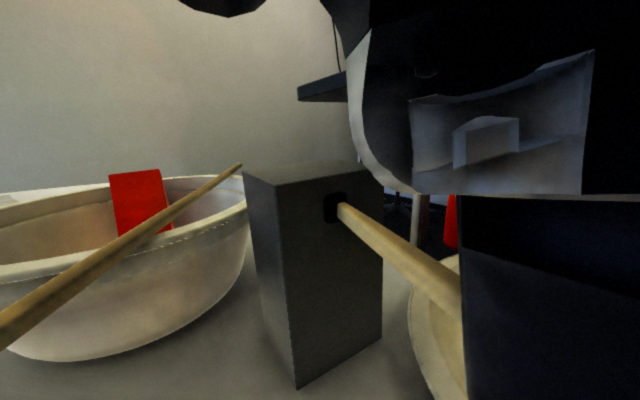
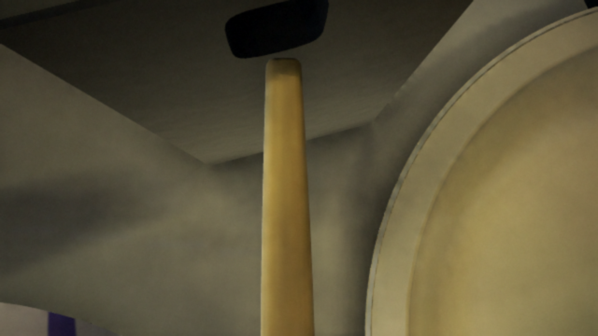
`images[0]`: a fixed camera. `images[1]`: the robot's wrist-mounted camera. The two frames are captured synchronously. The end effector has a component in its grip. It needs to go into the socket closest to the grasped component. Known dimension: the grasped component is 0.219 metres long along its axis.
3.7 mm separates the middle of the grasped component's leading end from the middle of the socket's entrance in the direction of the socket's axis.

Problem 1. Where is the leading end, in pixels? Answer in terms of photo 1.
(341, 210)

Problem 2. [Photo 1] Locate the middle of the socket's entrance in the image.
(335, 207)

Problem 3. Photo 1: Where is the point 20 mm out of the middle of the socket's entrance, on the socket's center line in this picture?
(378, 225)

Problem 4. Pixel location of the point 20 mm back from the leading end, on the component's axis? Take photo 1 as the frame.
(371, 232)

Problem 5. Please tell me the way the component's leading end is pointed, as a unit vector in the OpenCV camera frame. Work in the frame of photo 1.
[-0.29, -0.24, 0.93]

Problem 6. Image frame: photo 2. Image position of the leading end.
(283, 67)

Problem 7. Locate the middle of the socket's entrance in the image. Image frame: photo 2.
(277, 30)

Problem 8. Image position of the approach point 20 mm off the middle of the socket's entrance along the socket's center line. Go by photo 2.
(333, 233)

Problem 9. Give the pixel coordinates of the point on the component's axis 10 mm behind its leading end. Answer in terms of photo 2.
(285, 171)

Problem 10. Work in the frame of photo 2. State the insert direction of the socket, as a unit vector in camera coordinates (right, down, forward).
[-0.26, -0.96, 0.10]

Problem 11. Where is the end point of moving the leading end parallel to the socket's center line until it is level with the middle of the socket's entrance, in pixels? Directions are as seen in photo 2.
(273, 30)

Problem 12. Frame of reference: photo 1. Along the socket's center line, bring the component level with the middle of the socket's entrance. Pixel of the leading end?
(334, 207)

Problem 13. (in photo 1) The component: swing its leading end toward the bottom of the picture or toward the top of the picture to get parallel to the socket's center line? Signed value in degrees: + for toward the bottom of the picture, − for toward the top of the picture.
6.6

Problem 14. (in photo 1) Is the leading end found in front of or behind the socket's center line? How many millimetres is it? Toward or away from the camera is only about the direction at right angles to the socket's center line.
0.4 mm in front

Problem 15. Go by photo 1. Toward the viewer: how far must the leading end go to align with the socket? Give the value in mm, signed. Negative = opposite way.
-0.4

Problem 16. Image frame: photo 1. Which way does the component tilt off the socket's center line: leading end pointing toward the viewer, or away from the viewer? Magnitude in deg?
12.4° away

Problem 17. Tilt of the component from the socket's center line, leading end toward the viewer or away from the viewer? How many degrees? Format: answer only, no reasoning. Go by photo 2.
1.7° away

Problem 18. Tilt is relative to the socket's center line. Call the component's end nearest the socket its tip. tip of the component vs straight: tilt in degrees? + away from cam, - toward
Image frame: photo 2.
+1.7°

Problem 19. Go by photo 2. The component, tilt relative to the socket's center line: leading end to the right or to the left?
right

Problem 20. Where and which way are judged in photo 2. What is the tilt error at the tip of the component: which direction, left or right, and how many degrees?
Right, 14.0°
